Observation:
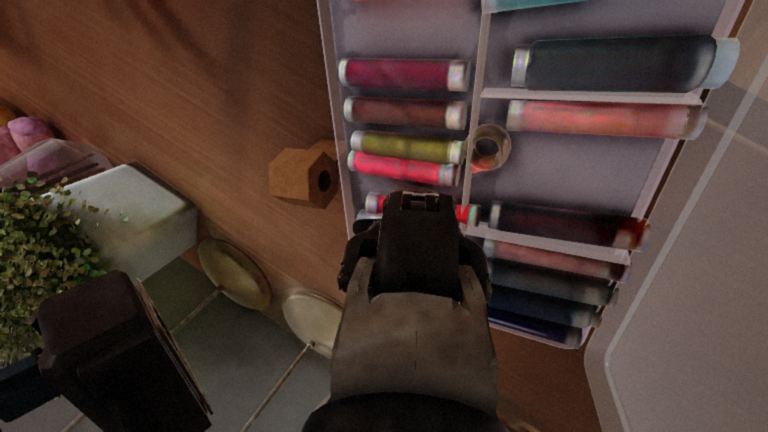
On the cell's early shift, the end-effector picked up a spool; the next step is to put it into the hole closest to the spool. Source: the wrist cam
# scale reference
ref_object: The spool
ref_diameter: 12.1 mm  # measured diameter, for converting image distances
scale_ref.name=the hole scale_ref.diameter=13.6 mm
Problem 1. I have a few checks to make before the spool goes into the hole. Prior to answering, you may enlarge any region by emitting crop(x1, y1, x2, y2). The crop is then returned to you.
crop(290, 150, 400, 260)
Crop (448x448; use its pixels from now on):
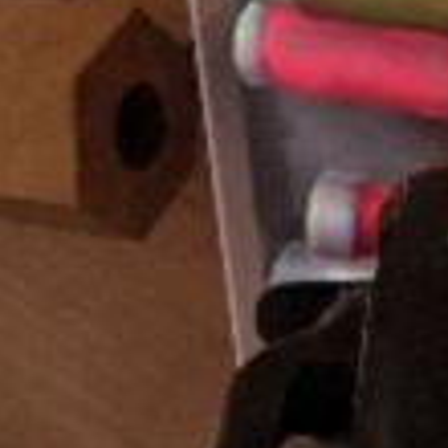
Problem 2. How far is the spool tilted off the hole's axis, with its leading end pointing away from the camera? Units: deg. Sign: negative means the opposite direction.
-12
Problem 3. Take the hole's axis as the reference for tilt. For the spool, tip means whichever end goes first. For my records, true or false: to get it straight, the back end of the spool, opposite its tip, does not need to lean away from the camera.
True
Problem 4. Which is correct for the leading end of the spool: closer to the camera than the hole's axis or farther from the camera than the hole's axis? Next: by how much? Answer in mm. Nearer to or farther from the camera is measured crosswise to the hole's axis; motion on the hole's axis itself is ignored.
0.1 mm farther
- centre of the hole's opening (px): (140, 126)
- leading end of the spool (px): (319, 213)
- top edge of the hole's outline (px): (145, 81)
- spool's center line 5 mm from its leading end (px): (353, 217)
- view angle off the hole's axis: 56 degrees
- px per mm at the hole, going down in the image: 6.6
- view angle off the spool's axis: 75 degrees
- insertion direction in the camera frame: [-0.91, -0.14, 0.39]
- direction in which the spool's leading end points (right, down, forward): [-0.97, -0.13, 0.20]
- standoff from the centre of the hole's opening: 31.8 mm
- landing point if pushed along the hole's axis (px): (133, 187)
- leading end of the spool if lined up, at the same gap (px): (327, 148)
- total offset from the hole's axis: 9.3 mm
